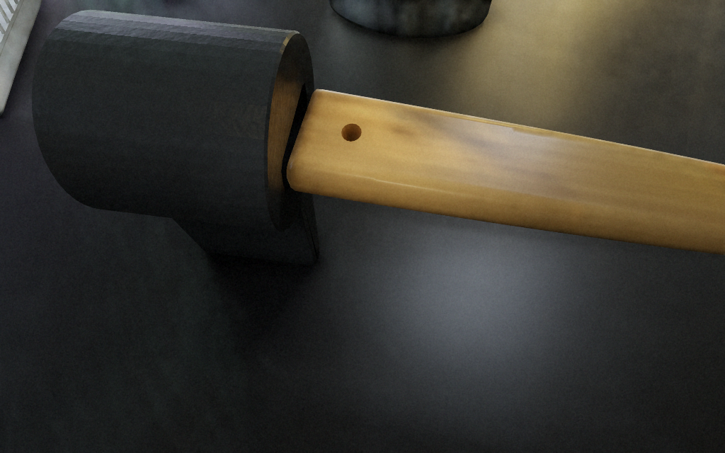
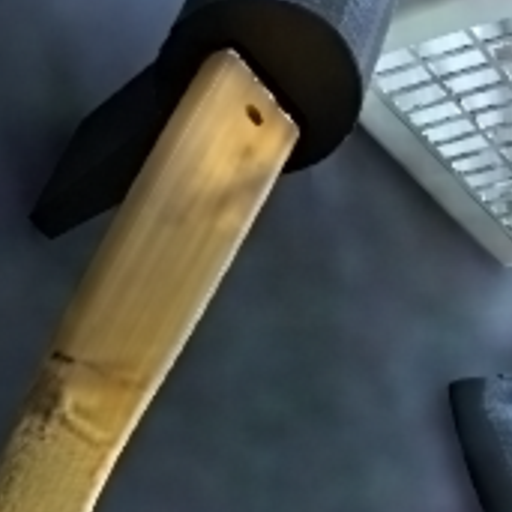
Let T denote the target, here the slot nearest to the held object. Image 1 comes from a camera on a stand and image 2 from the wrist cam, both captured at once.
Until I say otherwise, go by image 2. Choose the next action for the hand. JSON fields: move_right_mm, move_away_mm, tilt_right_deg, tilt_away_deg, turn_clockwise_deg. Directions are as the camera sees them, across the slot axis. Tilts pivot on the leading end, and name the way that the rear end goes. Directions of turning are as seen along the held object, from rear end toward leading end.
{"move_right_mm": 0.0, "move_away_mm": 0.0, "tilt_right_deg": 2, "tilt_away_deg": 4, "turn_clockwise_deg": 0}
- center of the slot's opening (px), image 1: (295, 136)
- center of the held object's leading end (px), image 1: (300, 137)
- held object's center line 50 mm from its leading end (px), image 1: (511, 168)
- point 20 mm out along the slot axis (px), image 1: (378, 146)
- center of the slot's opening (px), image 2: (254, 92)
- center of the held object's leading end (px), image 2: (253, 95)
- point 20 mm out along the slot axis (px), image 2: (231, 144)
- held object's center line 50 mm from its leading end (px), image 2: (189, 217)
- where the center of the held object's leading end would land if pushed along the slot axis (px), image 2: (254, 92)
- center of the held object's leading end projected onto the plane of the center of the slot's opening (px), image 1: (295, 137)
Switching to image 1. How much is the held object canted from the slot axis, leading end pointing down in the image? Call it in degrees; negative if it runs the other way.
-2
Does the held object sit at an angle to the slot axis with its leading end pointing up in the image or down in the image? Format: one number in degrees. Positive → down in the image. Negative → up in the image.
-2
